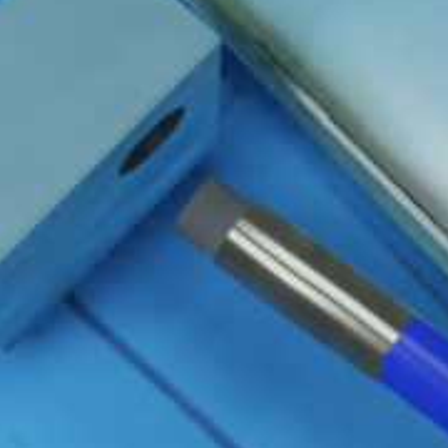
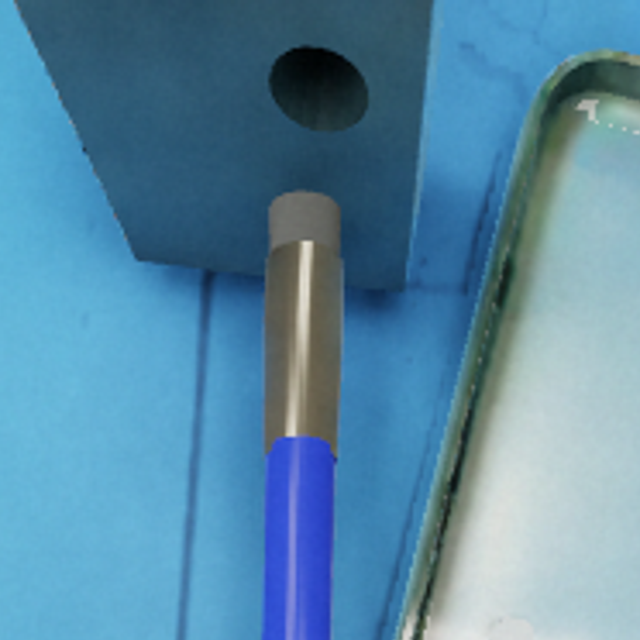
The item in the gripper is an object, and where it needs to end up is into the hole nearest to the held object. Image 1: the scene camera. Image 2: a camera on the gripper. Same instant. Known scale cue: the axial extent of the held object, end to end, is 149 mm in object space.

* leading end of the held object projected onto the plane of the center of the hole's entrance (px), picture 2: (314, 143)
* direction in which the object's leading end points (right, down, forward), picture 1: [-0.78, -0.56, 0.28]
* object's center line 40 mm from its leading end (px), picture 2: (298, 562)
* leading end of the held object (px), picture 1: (192, 201)
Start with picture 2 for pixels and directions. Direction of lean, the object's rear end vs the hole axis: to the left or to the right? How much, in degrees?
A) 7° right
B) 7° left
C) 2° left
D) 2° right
A
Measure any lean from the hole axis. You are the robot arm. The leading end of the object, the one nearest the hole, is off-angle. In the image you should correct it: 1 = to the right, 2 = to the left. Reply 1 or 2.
1
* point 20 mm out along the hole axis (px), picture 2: (291, 294)
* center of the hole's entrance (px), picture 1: (151, 141)
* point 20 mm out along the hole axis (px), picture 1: (283, 264)
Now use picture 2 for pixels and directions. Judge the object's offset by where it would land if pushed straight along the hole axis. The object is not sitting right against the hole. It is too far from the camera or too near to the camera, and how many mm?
Too far from the camera, by 7 mm.
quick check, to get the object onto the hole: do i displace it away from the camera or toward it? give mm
toward the camera, 7 mm
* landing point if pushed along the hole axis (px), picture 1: (149, 160)
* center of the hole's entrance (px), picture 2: (319, 92)
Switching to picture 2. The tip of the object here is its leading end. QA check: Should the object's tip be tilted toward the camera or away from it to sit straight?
The tip should be tilted 3° toward the camera.
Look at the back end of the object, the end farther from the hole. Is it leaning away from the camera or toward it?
Toward it
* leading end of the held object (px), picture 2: (305, 211)
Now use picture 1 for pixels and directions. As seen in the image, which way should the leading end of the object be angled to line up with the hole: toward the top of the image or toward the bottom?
top
